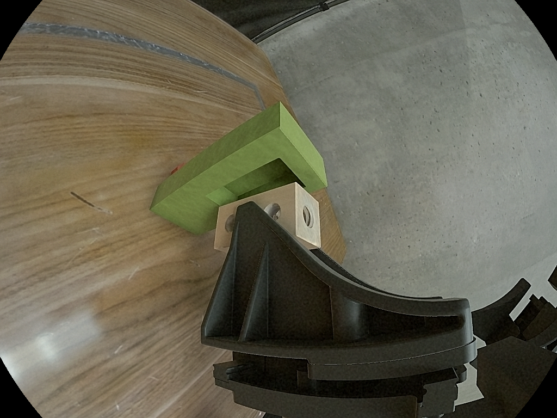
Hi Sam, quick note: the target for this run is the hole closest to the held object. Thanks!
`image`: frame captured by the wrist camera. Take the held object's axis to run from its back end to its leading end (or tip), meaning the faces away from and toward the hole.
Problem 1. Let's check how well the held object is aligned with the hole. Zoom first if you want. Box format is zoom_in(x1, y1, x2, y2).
zoom_in(180, 80, 400, 300)
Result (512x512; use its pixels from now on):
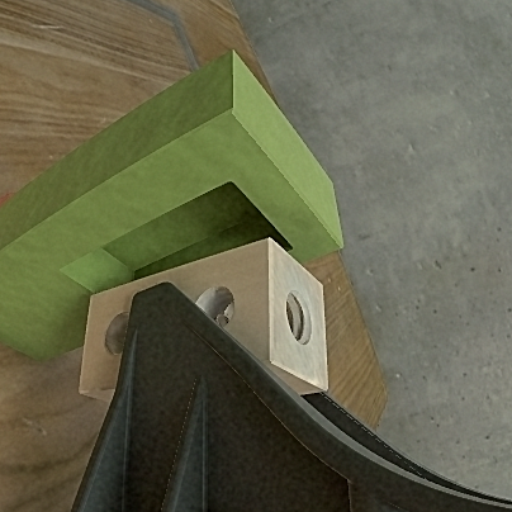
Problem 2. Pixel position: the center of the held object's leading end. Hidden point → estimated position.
[201, 289]
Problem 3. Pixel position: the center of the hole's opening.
[170, 259]
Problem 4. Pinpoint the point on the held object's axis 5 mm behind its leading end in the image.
[200, 305]
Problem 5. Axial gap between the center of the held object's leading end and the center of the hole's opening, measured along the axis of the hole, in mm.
7.6 mm
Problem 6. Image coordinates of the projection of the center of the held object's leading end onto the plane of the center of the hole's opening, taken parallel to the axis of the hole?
[202, 267]
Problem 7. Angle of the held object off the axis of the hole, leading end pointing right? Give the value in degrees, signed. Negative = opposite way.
0
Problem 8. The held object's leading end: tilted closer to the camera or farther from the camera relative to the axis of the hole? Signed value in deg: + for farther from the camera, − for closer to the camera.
-9
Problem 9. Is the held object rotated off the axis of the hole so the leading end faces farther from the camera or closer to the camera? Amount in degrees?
closer, 9°
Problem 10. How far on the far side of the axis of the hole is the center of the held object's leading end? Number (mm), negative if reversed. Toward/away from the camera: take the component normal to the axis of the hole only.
2.9
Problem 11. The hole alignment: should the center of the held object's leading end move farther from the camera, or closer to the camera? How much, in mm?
closer, 2.9 mm
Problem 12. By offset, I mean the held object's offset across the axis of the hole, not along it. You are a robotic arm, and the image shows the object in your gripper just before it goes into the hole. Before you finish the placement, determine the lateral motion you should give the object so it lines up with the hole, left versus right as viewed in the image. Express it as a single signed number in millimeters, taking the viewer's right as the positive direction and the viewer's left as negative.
-9.3 mm
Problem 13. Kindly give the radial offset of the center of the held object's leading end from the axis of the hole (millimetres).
9.8 mm
